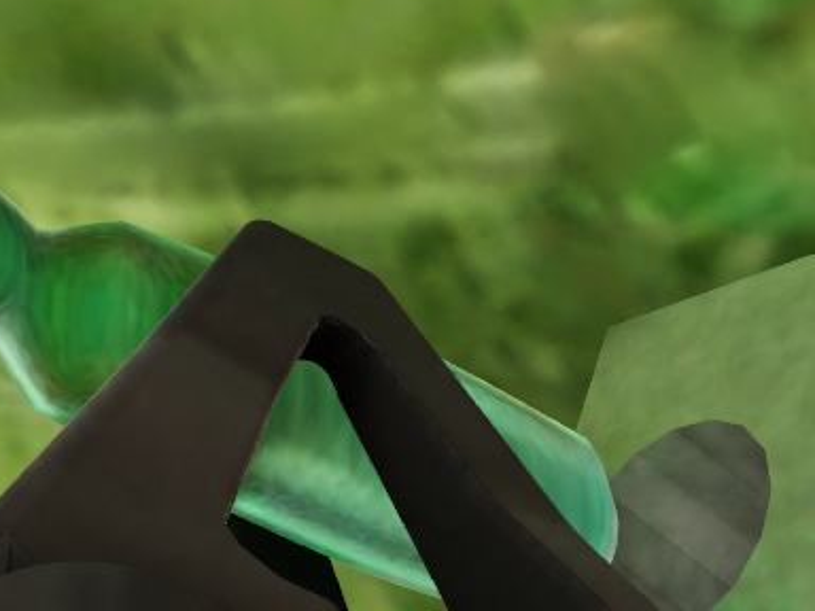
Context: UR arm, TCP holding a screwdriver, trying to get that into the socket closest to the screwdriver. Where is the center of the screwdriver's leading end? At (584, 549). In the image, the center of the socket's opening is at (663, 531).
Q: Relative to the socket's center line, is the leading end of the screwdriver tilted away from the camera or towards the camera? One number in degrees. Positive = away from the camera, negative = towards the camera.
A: 2
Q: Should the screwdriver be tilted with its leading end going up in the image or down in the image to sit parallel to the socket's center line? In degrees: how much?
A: down, 11 deg
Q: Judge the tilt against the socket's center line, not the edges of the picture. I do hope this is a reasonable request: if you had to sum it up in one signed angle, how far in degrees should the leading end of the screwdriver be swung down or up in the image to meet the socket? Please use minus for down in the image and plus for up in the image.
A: -11°
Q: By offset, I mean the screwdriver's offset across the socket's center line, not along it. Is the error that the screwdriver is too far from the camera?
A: Yes
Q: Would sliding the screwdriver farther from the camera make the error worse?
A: Yes
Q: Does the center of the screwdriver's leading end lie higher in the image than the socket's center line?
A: no
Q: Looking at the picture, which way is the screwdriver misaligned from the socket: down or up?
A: Down
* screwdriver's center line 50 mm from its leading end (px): (116, 335)
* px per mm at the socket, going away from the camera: 6.5
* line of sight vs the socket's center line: 56 deg
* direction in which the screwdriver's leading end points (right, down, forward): [0.88, 0.43, 0.17]
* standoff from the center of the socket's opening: 4.7 mm
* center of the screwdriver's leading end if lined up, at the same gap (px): (626, 503)
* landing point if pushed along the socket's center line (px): (620, 576)
